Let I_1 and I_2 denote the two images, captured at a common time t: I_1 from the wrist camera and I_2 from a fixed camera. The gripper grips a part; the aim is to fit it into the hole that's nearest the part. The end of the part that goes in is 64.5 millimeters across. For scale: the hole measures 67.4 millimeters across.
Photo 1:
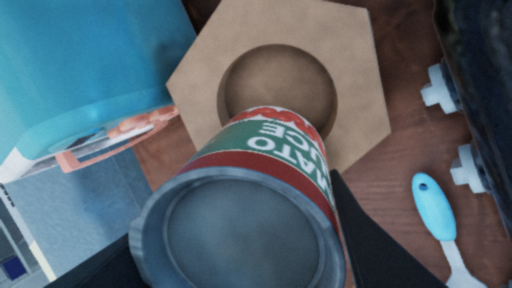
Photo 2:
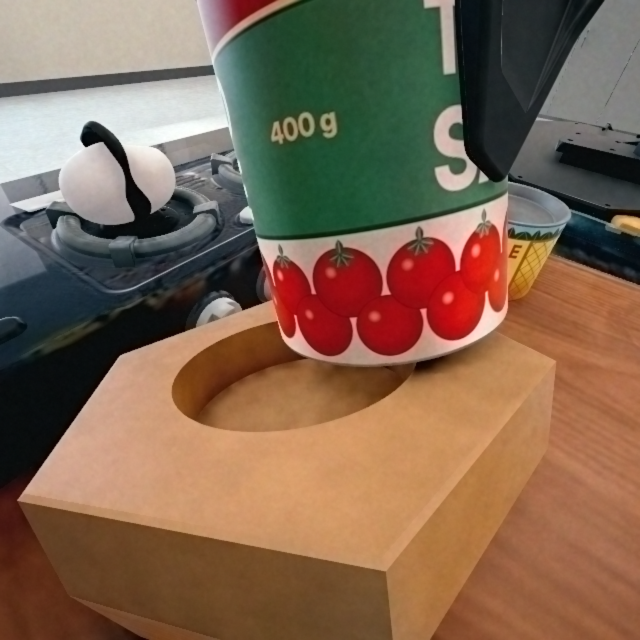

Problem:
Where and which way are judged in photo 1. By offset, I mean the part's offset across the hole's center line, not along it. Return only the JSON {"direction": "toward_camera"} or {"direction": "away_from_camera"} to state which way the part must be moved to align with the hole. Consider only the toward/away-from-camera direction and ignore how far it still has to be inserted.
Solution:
{"direction": "toward_camera"}
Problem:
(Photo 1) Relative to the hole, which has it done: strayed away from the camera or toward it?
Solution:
away
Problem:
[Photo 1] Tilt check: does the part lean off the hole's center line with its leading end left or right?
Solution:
Right
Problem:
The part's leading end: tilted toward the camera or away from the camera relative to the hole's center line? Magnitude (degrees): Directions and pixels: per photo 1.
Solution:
4 degrees away
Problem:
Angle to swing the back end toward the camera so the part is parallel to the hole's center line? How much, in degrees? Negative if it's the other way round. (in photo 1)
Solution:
-4
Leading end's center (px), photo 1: [268, 160]
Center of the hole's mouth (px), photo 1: [275, 108]
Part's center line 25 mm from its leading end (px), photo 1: [262, 180]
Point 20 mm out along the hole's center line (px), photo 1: [271, 119]
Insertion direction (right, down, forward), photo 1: [0.16, -0.40, 0.90]
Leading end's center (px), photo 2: [386, 311]
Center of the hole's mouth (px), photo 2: [295, 356]
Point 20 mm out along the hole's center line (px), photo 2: [283, 288]
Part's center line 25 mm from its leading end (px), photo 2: [376, 227]
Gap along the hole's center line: 6.5 mm
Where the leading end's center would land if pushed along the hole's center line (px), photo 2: [388, 331]
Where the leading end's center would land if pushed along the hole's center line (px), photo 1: [270, 155]
